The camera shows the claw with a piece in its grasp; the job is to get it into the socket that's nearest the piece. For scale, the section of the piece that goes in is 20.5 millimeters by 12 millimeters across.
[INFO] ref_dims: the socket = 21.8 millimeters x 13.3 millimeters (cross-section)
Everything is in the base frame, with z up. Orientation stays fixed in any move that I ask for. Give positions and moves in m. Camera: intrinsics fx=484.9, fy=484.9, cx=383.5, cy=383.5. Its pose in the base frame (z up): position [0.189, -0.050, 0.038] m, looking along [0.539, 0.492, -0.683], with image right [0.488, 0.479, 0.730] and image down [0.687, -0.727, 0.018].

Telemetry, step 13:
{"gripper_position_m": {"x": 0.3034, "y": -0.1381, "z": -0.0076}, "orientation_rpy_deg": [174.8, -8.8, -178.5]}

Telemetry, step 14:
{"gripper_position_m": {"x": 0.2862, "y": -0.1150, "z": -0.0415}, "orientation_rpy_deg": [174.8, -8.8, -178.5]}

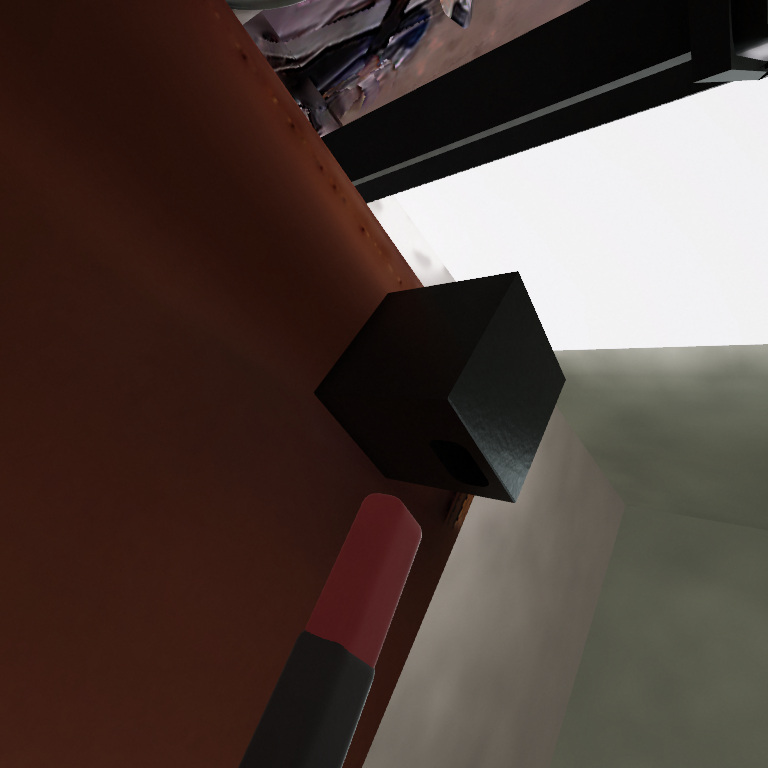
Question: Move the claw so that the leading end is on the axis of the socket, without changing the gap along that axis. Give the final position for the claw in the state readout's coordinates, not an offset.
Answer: {"x": 0.2952, "y": -0.1150, "z": -0.0367}
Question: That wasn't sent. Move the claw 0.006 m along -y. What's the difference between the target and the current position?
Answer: {"x": 0.0000, "y": -0.0060, "z": 0.0000}
